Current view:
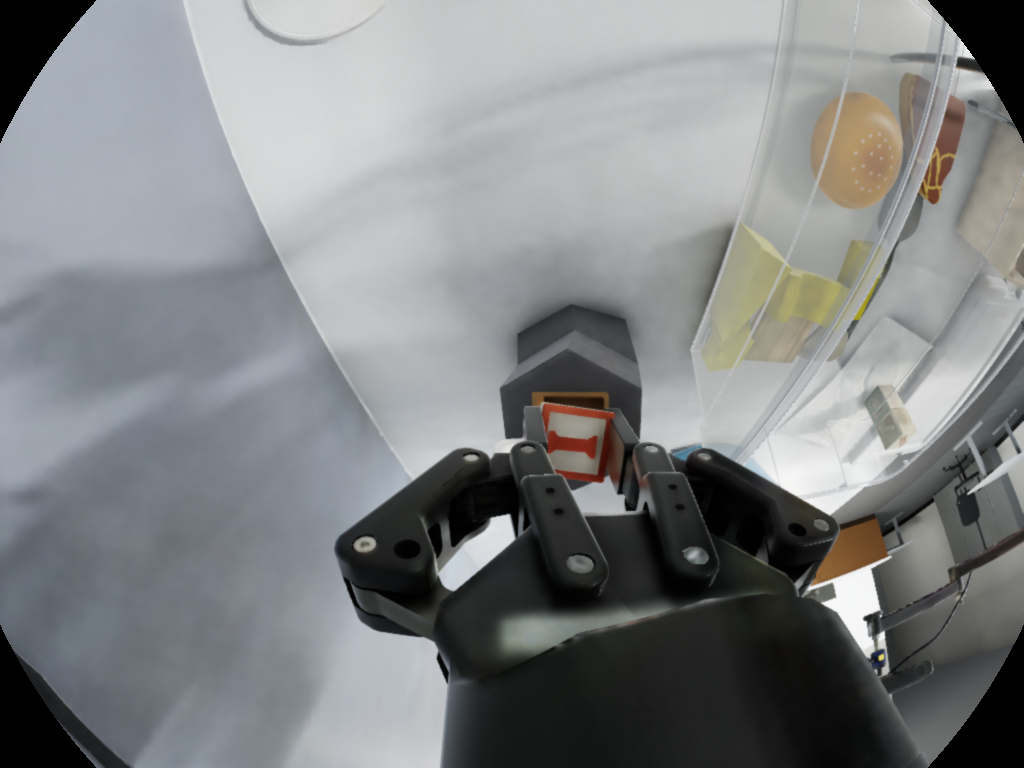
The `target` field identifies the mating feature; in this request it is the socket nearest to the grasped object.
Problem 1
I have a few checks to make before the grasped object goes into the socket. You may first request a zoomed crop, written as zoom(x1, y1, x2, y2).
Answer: zoom(500, 340, 650, 490)
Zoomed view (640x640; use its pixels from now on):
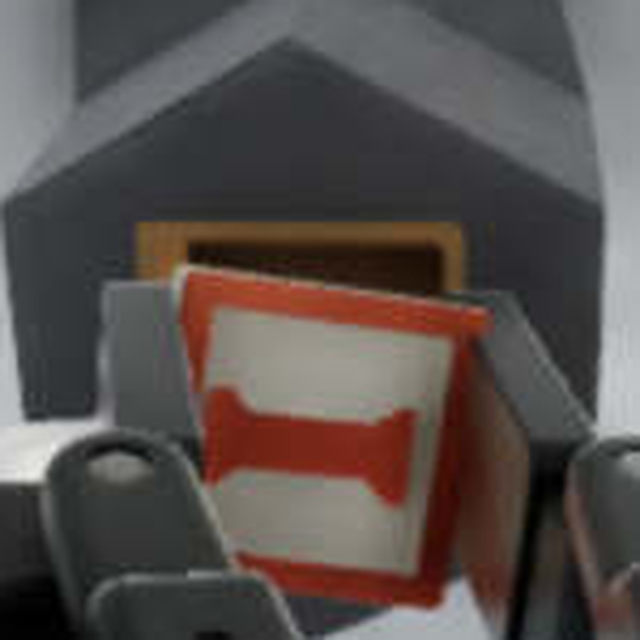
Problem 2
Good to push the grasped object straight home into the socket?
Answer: Not yet. Swing the grasped object's rear end 7 degrees left and 27 degrees away from the camera, pivoting on its leading end. Roll it 10 degrees counterclockwise, as seen from its rear end. Then slide it straight in.
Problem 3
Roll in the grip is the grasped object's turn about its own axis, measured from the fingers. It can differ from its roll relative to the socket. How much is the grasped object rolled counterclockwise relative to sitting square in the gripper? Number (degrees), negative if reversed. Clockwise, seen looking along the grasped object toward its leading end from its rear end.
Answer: -7
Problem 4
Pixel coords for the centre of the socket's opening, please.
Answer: (301, 370)
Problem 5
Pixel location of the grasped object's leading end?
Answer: (286, 413)
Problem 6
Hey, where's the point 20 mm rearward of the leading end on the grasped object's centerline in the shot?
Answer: (305, 428)
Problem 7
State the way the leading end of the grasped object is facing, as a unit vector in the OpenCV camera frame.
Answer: [0.04, 0.06, 1.00]
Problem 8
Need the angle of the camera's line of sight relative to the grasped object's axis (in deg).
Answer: 7 degrees
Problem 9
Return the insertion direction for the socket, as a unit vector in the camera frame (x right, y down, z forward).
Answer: [0.25, -0.36, 0.90]
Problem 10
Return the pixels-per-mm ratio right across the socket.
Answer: 8.4
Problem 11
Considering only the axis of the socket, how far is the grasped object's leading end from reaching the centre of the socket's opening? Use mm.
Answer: 10.5 mm
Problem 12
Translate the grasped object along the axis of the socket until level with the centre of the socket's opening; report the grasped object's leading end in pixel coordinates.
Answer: (297, 370)
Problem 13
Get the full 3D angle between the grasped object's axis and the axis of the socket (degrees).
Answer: 28 degrees
